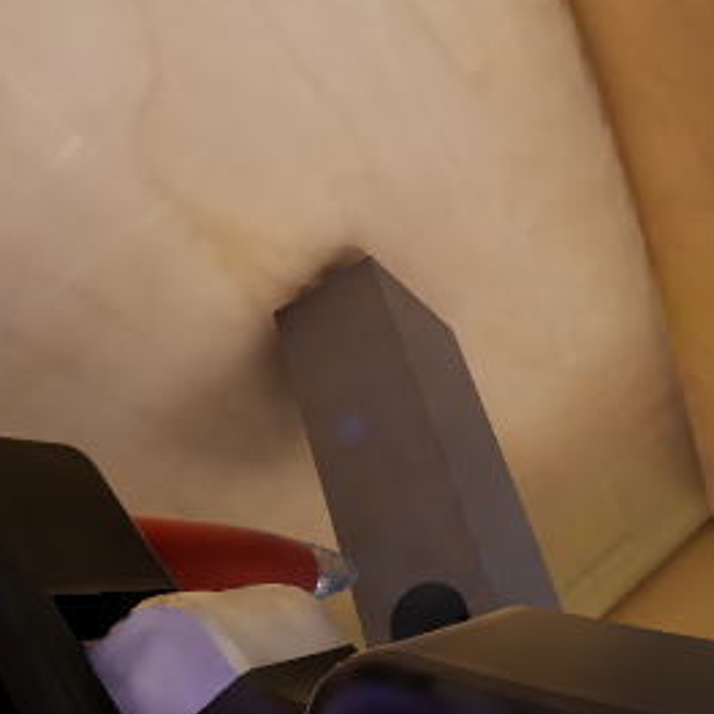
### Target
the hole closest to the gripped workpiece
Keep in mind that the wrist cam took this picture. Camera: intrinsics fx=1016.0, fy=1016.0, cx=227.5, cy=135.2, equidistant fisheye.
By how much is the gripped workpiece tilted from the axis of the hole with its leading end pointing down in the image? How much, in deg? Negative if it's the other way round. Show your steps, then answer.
Leading end at (347, 574)
30 mm back along its center line: (226, 570)
If it were straight, that would be at (235, 531)
The difference has a component of 40.1 px down in the image
At about 7.57 px/mm, that's 40.1 / 7.57 = 5.3 mm
Its tail end leans asin(5.3 / 30) = 10° that way, so its leading end points up in the image
Answer: -10
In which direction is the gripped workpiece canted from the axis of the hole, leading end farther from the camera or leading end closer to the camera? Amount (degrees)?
Farther, 1°
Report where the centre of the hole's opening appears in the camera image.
(428, 623)
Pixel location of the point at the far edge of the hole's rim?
(392, 611)
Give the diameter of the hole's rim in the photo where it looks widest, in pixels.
87 px
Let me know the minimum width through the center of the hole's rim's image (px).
77 px
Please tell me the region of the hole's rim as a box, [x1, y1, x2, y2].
[389, 581, 469, 666]
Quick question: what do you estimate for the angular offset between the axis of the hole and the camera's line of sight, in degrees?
26°
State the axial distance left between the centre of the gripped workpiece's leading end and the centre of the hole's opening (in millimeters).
27.8 mm
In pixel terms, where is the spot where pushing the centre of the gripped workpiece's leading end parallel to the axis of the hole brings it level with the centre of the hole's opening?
(425, 601)
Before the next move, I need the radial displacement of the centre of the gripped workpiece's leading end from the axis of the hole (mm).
4.1 mm
